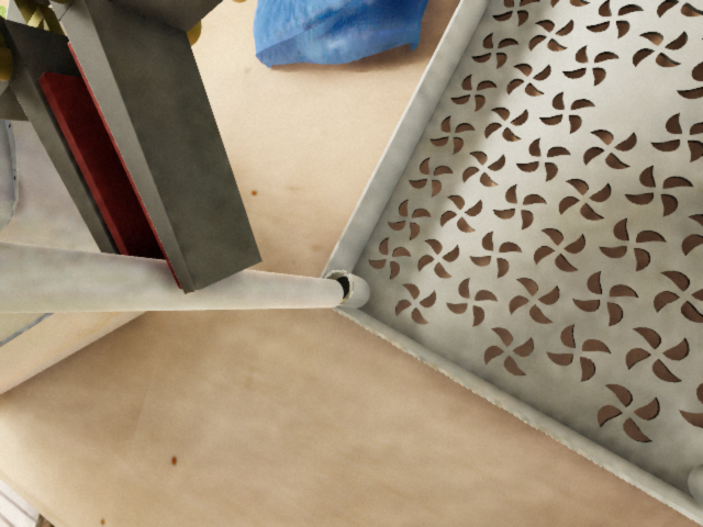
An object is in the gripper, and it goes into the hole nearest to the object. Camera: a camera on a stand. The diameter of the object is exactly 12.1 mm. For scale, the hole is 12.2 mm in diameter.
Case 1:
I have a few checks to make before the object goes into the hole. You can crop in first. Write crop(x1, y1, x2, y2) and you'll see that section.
crop(260, 250, 370, 360)
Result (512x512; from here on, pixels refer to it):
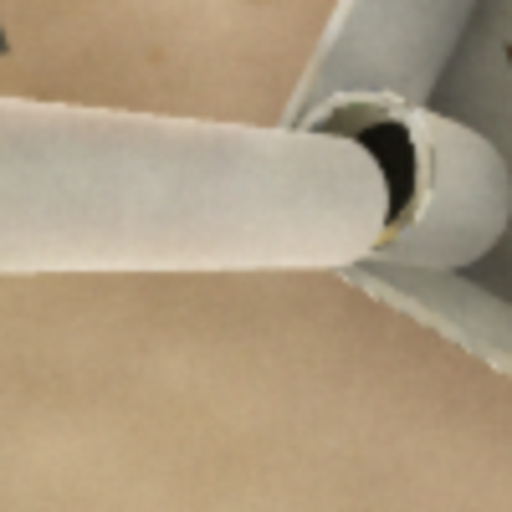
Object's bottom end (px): [333, 201]
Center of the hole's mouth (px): [355, 169]
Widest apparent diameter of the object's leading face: 130 px
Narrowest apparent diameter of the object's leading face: 108 px
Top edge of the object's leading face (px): [348, 138]
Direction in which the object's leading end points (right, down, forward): [0.49, 0.11, 0.86]
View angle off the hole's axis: 24.4 degrees
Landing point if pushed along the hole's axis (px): [347, 205]
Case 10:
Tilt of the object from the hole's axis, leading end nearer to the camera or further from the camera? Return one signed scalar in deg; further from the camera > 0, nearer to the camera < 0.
-7.3
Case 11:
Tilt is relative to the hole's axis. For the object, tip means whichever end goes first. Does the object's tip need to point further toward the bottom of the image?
Yes
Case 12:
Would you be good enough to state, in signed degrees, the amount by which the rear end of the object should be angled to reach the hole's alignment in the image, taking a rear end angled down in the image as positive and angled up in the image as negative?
-6.7°
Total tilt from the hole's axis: 9.9 degrees
